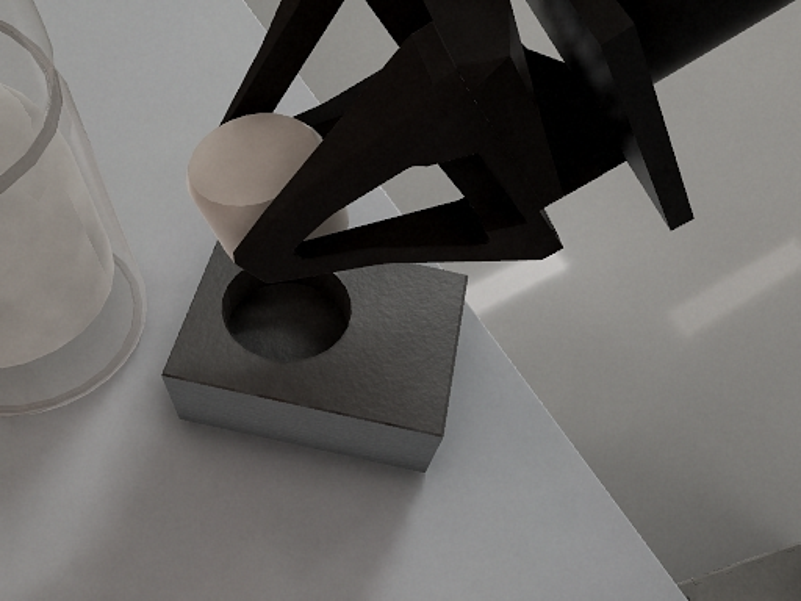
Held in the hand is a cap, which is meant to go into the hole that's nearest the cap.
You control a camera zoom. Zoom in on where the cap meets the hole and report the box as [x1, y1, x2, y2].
[140, 140, 490, 490]
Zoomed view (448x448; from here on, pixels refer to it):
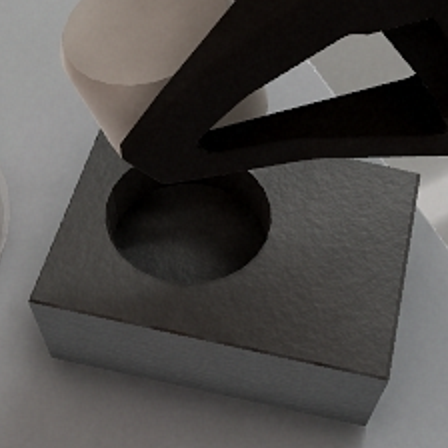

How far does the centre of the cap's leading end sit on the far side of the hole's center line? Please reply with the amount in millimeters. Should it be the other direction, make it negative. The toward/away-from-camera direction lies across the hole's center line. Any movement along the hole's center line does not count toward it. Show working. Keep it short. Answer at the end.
Lower end at [186, 110], hole at [189, 213]
Gap along the axis ≈ 38.5 mm
Pushed straight in, it lands at [189, 198]
Its miss has a component of 14.6 px farther from the camera
Scale that way ≈ 3.22 px/mm
Offset = 14.6 / 3.22 = 4.5 mm
So: 4.5

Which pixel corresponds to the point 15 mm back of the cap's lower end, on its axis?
[167, 68]

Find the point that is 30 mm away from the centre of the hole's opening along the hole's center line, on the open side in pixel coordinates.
[186, 148]

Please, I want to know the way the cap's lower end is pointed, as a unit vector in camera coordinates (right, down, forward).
[0.13, 0.52, 0.85]

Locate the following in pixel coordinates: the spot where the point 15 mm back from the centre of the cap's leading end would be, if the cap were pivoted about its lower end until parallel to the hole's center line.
[185, 68]

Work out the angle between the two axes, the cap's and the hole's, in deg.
15
